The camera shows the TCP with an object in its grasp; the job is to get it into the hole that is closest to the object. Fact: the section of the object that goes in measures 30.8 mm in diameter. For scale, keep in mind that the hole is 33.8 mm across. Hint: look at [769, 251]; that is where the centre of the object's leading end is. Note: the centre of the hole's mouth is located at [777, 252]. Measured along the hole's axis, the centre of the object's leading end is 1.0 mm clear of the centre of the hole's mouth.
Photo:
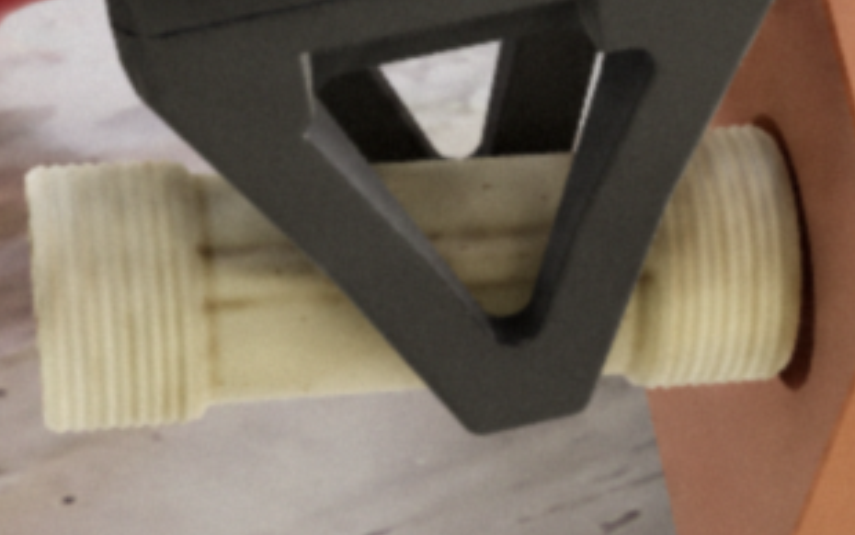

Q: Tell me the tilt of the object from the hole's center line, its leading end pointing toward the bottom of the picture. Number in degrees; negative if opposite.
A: 3

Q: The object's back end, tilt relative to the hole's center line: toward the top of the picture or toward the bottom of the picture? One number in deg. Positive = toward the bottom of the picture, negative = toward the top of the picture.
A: -3

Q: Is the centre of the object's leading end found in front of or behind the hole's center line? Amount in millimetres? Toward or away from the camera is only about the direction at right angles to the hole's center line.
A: 0.0 mm

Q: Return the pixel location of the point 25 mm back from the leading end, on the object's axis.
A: [566, 265]

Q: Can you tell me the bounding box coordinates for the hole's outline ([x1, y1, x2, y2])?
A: [742, 112, 815, 390]

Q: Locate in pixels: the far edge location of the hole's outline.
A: [746, 256]

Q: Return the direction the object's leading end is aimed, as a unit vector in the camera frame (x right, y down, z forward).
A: [0.97, -0.07, 0.23]

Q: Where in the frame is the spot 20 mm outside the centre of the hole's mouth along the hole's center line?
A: [615, 272]

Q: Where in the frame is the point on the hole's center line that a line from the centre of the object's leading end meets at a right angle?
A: [769, 253]

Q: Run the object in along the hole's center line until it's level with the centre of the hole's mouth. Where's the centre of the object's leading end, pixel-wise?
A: [777, 250]
